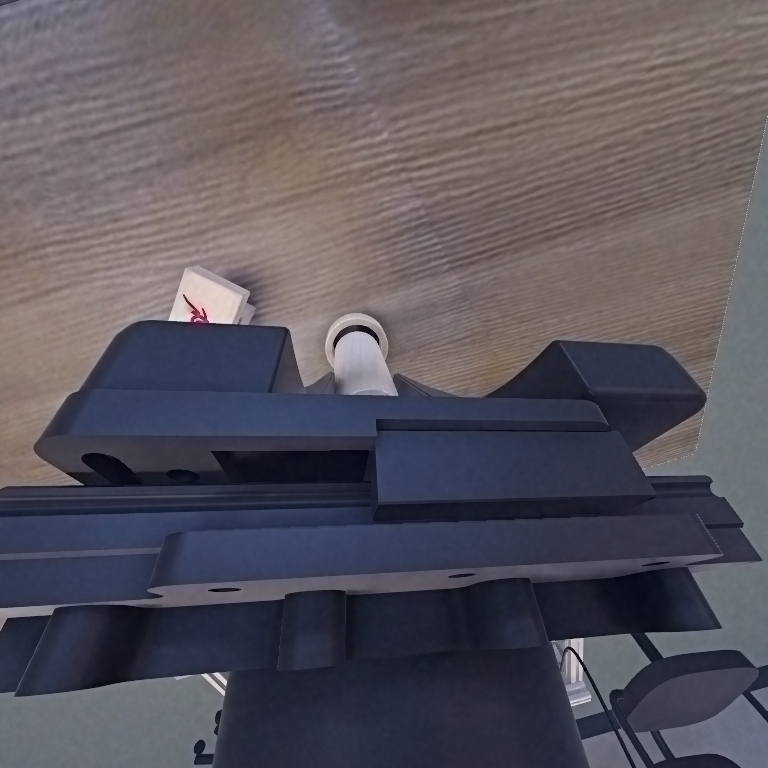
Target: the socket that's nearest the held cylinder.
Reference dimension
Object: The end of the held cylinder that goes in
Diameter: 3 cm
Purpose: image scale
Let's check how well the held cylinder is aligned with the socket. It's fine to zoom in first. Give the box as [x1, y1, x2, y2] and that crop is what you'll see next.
[300, 310, 420, 430]
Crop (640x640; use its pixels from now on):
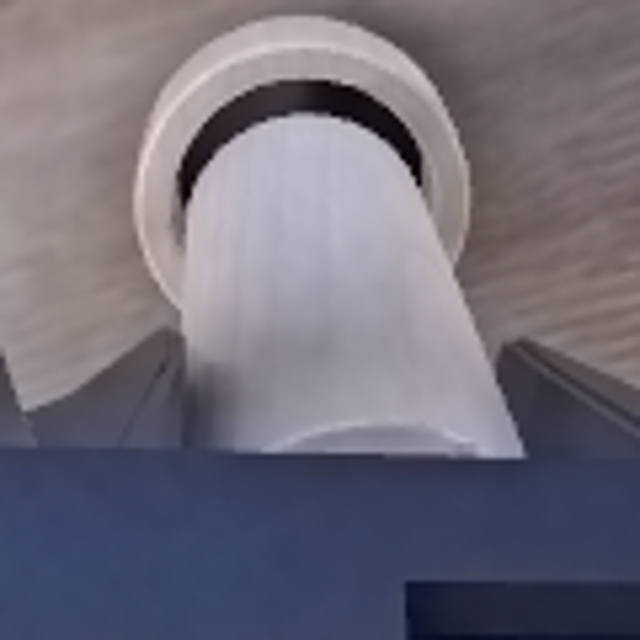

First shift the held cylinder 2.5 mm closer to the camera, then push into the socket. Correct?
Yes. It's already straight, so go ahead.

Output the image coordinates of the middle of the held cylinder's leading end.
(307, 232)

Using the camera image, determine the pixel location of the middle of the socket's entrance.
(304, 208)

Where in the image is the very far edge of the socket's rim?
(319, 331)

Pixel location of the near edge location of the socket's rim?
(288, 76)

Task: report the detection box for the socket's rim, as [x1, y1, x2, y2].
[169, 78, 437, 331]

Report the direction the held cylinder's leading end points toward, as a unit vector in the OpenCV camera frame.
[-0.13, -0.40, 0.91]

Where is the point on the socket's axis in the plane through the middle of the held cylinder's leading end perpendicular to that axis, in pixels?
(304, 212)

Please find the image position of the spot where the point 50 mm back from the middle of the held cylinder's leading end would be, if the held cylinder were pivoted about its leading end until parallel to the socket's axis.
(327, 397)

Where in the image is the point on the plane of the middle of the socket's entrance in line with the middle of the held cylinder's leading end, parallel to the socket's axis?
(306, 227)
